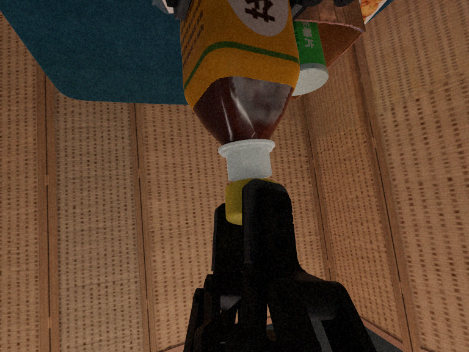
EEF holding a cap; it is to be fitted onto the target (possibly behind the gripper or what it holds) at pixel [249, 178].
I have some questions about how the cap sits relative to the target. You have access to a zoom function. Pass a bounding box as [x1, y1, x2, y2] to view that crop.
[220, 130, 320, 230]
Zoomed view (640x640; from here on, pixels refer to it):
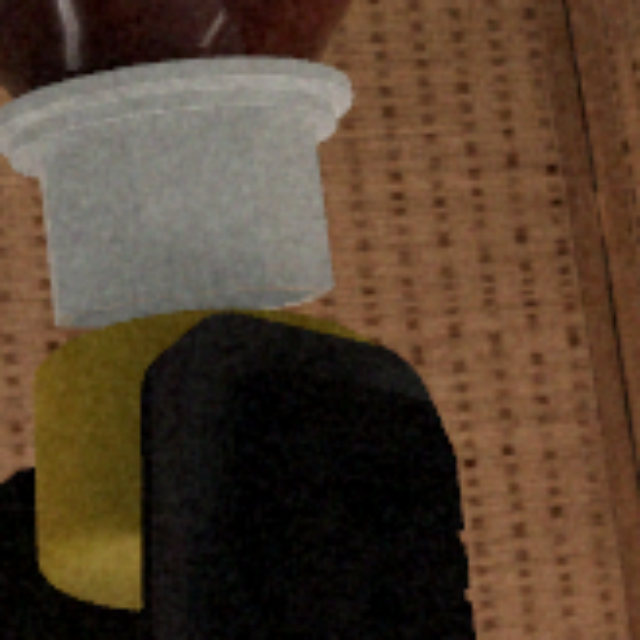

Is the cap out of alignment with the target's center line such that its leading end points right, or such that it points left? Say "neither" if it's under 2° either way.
right

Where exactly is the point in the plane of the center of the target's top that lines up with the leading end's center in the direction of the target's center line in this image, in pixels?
(199, 307)

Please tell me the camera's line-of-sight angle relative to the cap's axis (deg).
69°

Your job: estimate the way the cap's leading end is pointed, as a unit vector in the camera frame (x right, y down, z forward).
[-0.03, -0.91, 0.42]

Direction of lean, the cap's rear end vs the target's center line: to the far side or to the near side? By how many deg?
near side, 18°

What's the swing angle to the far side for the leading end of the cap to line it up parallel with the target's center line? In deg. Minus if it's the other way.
-18

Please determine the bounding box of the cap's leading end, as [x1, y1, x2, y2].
[32, 306, 384, 438]

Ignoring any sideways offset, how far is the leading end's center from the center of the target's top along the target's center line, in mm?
6.3 mm

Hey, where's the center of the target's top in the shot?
(191, 308)

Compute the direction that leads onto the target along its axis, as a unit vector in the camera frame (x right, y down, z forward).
[-0.11, -0.99, 0.12]

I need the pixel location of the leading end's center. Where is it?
(207, 379)

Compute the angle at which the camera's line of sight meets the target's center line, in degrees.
84°
